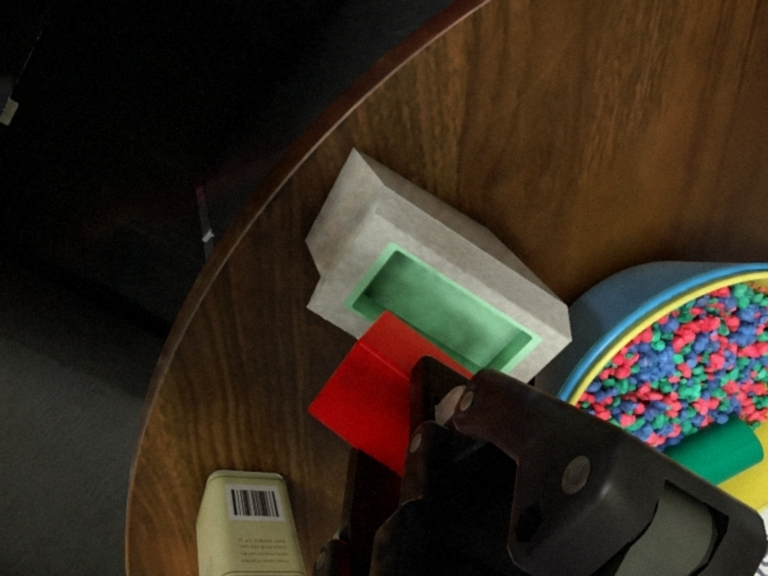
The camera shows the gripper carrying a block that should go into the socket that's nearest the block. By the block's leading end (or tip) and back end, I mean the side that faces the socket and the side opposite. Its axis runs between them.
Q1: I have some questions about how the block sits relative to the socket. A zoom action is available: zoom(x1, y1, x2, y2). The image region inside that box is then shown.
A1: zoom(270, 140, 700, 570)
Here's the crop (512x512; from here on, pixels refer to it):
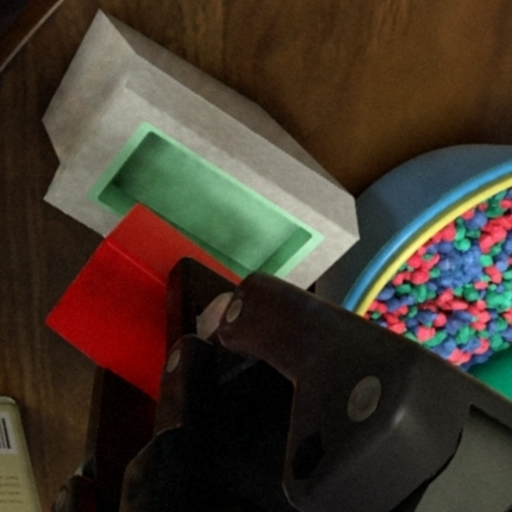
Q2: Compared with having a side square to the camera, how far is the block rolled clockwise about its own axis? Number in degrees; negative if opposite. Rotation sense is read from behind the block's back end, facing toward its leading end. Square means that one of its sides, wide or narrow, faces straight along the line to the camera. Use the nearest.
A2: 12
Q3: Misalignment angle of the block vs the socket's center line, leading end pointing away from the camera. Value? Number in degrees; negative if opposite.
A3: 15
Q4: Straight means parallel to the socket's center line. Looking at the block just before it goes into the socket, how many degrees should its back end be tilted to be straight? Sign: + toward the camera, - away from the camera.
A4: -15°
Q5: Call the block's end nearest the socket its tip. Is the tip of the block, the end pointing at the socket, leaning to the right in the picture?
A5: Yes
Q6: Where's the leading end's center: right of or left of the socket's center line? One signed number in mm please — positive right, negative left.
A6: 1.9
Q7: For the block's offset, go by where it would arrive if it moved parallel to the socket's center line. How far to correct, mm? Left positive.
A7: 1.9 mm
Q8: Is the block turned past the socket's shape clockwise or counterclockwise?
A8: counterclockwise
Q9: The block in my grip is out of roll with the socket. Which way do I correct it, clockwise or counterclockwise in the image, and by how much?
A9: Clockwise, by 2°.
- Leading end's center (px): [198, 307]
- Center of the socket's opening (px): [204, 216]
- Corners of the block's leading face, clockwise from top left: [138, 199], [322, 337], [255, 410], [81, 278]
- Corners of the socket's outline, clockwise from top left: [149, 129], [314, 235], [253, 295], [96, 198]
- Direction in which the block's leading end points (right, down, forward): [0.27, -0.26, 0.93]
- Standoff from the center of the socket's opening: 43.1 mm
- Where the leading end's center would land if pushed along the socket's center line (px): [210, 216]
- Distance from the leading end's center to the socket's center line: 1.9 mm
